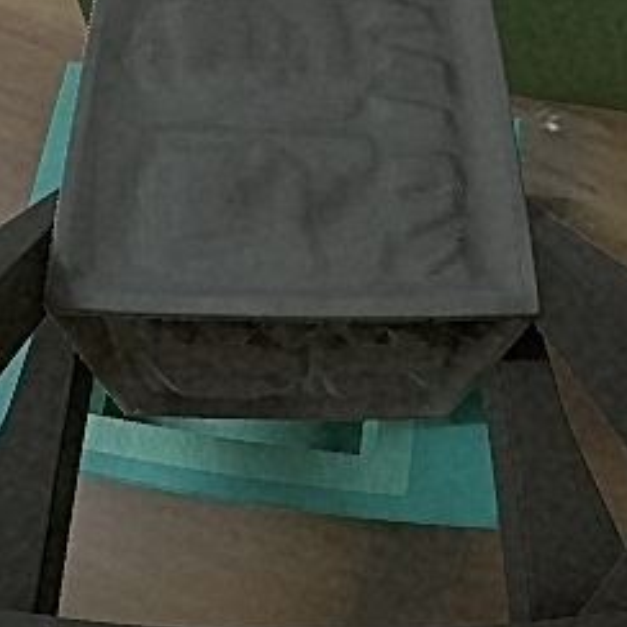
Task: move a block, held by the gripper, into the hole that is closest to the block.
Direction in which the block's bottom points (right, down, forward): [-0.01, 0.54, 0.84]
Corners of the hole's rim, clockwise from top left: (129, 137), (403, 173), (374, 456), (71, 410)

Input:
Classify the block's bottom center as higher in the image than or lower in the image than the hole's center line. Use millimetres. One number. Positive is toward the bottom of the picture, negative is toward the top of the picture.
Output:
-1.9

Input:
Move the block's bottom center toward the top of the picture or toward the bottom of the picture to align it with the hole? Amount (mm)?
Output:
Down, 1.9 mm
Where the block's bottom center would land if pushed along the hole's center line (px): (286, 281)
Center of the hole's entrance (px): (243, 290)

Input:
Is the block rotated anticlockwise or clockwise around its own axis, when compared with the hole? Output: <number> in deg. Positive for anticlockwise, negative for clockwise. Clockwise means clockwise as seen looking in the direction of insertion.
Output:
7

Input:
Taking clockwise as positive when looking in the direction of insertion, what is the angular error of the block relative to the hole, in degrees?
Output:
-7°
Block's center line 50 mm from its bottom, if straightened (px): (293, 163)
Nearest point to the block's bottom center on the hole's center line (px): (242, 282)

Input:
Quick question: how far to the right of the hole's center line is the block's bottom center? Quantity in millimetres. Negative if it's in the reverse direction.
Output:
7.8

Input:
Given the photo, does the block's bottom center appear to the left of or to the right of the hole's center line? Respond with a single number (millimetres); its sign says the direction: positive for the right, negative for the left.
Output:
7.8
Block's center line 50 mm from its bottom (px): (293, 117)

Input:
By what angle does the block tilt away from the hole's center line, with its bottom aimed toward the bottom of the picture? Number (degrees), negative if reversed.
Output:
7

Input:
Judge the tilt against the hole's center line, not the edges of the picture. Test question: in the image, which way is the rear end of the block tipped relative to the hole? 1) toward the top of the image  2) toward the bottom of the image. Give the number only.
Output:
1
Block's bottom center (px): (286, 272)
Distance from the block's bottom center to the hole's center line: 8.0 mm
